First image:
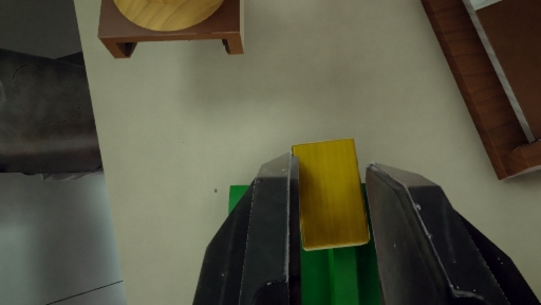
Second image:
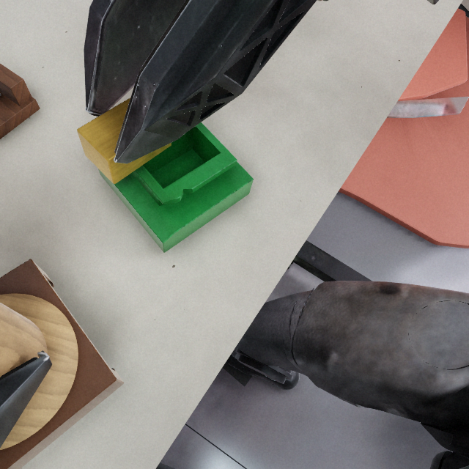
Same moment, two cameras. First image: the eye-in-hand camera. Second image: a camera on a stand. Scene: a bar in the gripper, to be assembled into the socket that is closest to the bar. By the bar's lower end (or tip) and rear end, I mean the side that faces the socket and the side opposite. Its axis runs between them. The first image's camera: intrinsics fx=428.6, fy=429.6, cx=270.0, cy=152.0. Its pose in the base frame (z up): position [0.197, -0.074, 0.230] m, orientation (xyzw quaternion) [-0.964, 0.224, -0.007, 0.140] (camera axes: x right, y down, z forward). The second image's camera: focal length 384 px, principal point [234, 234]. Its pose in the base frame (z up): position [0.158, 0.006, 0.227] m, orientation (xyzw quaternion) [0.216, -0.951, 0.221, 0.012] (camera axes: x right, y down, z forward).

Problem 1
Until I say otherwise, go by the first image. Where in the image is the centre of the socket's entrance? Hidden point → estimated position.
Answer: [302, 262]
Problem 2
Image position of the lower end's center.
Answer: [326, 199]
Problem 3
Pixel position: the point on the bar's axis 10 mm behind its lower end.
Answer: [328, 193]
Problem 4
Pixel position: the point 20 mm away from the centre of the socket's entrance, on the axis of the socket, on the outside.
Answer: [304, 260]
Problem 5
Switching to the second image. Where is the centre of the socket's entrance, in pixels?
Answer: [179, 154]
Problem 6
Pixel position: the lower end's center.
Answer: [129, 150]
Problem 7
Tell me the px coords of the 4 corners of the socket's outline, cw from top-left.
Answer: [135, 156], [193, 123], [221, 152], [163, 189]
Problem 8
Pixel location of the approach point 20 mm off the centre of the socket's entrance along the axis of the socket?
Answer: [178, 118]
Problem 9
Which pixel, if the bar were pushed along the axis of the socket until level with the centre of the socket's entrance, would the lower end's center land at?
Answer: [132, 163]
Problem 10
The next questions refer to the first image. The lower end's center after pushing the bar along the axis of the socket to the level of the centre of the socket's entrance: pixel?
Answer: [324, 204]
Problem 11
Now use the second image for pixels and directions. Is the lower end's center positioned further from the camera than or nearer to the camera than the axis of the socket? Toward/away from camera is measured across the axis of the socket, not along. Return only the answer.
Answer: Nearer
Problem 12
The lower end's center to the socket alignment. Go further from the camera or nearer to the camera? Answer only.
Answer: Further
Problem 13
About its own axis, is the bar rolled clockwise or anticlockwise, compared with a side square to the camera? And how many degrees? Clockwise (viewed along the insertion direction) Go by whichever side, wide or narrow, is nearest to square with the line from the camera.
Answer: Anticlockwise, 32.2 degrees
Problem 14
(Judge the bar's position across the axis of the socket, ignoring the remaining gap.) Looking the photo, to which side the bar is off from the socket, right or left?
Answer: Left
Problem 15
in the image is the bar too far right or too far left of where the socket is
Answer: too far left
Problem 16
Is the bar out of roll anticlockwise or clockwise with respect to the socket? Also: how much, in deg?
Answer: Anticlockwise, 5.3 degrees
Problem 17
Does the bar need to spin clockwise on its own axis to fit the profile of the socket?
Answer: Yes
